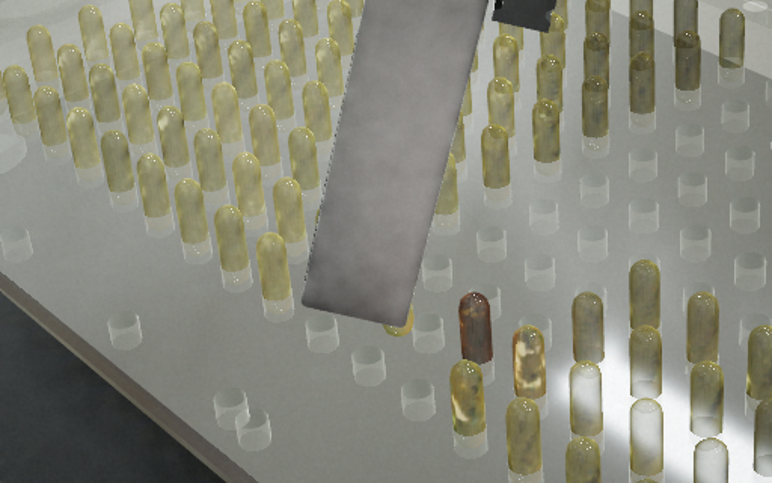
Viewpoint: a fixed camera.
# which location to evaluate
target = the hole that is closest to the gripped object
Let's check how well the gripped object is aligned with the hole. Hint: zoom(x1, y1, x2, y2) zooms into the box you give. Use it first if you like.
zoom(340, 310, 500, 470)
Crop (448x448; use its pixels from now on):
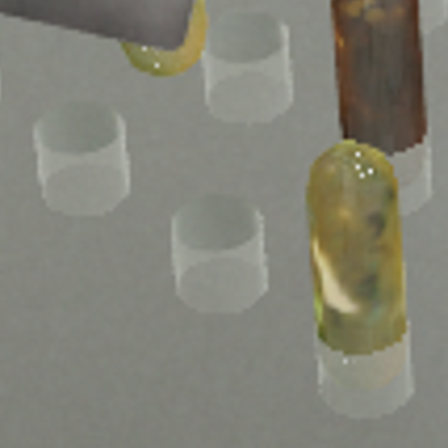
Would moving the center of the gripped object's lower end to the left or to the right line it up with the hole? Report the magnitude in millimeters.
2.3 mm right
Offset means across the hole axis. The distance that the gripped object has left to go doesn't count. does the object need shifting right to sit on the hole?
yes
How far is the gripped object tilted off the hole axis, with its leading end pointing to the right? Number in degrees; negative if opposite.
2
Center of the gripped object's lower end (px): (167, 69)
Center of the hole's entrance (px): (216, 223)
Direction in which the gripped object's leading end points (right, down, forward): [0.11, 0.83, 0.54]
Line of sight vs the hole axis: 52 degrees
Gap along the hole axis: 12.9 mm
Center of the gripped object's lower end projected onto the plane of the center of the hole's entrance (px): (182, 220)
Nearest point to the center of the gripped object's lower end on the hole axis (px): (202, 71)
